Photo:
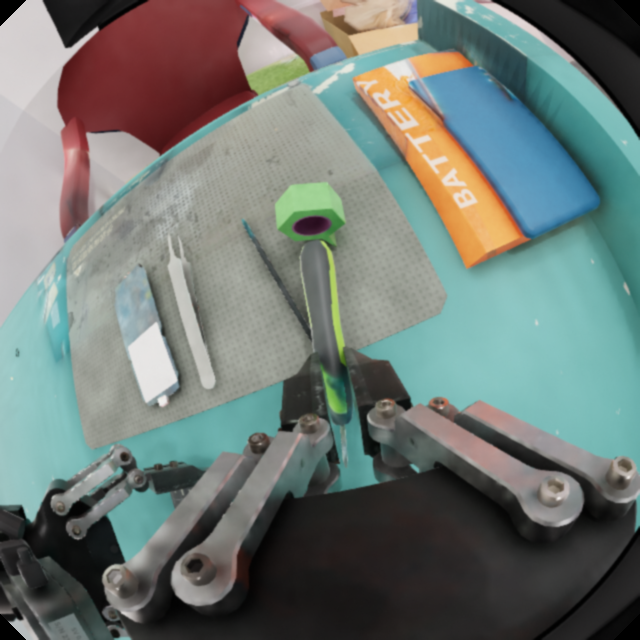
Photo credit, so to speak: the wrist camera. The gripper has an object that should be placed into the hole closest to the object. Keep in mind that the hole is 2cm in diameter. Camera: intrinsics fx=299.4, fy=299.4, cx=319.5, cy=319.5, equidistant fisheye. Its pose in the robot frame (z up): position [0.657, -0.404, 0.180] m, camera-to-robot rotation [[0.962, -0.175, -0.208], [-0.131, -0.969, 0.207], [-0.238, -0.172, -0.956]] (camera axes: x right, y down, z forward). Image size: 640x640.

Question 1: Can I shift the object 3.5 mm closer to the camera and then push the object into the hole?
Not yet. That move goes the wrong way. Move the object 3.5 mm farther from the camera. Then slide it straight in.

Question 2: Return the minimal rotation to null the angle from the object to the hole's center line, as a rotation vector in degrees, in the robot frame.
[0, 0, 0]

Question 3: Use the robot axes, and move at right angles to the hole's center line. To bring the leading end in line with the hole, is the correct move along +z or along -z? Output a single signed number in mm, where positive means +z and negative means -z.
-3.5

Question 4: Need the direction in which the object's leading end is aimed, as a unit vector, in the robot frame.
[-0.01, 1.00, 0.01]
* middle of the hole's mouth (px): (311, 226)
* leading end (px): (314, 243)
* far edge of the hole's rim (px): (313, 234)
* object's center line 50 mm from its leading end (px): (328, 336)
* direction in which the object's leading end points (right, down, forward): [-0.14, -0.97, 0.20]
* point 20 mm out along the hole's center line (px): (316, 258)
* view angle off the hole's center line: 60°
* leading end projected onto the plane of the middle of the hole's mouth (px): (311, 223)
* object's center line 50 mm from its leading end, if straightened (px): (327, 336)
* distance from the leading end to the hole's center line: 3.5 mm
